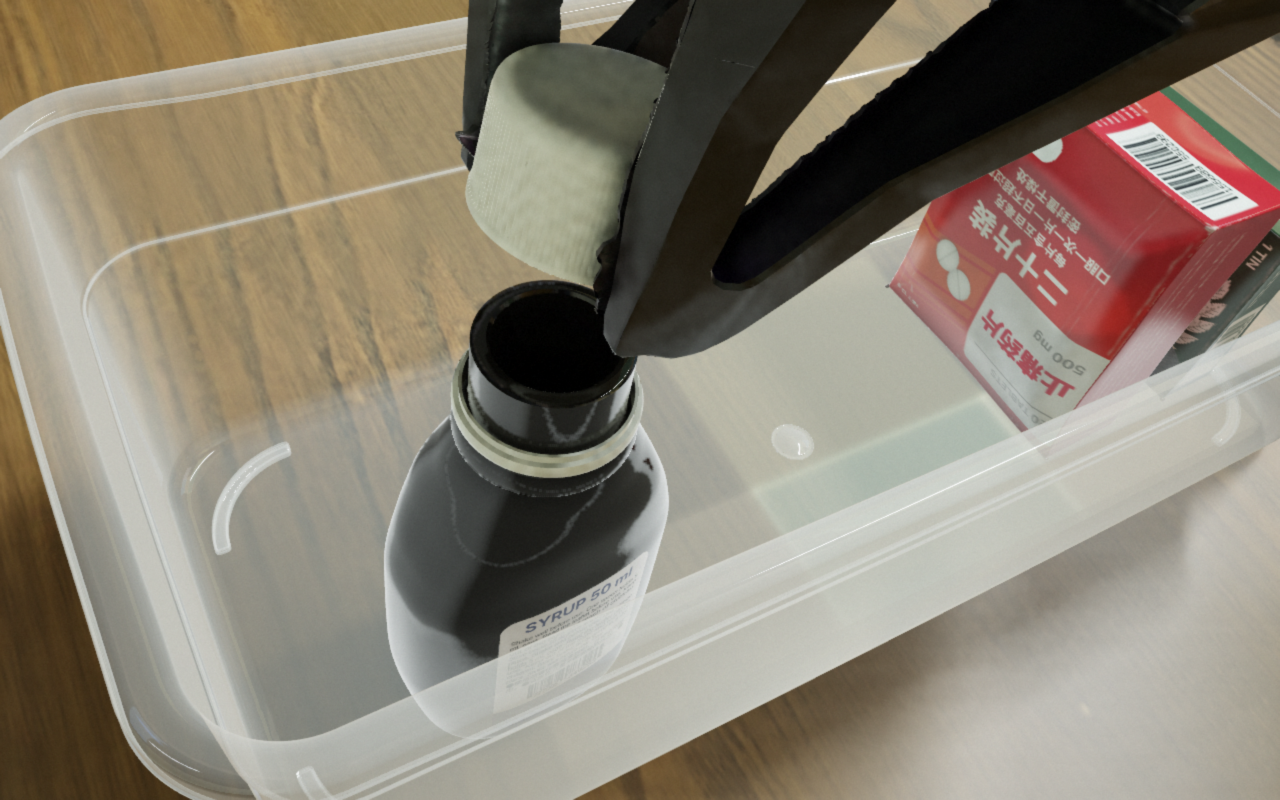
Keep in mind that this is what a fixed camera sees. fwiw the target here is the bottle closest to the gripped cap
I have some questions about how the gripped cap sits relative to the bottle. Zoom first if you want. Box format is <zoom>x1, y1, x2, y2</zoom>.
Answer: <zoom>290, 0, 880, 590</zoom>
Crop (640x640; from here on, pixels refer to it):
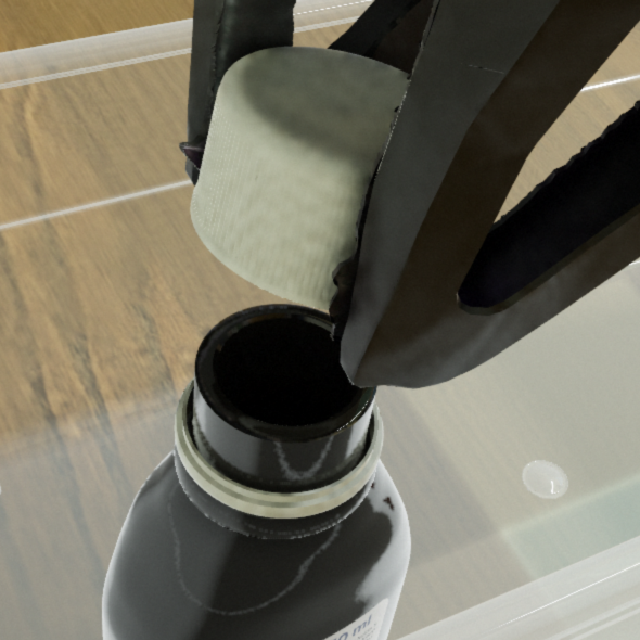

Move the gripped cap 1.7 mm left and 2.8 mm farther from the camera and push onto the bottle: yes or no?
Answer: No. Tilt the gripped cap's top 6.9° left and 11.3° closer to the camera, pivoting on its bottom. Then make that move, and slide it straight on.

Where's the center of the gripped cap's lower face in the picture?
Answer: [320, 234]

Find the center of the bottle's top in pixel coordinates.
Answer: [287, 367]

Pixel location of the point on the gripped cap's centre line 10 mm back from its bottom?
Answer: [343, 157]

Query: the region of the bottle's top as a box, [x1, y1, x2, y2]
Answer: [194, 300, 378, 441]

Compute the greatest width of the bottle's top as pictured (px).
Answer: 184

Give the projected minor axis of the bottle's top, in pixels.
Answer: 138

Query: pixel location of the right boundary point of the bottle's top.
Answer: [379, 380]

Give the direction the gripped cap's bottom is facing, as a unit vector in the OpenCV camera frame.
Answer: [-0.27, 0.73, 0.63]

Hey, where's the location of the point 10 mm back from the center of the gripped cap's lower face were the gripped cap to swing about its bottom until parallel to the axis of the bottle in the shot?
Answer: [331, 165]

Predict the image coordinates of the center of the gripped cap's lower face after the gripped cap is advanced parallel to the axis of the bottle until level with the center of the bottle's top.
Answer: [298, 385]

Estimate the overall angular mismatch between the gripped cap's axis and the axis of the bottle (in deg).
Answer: 13.2
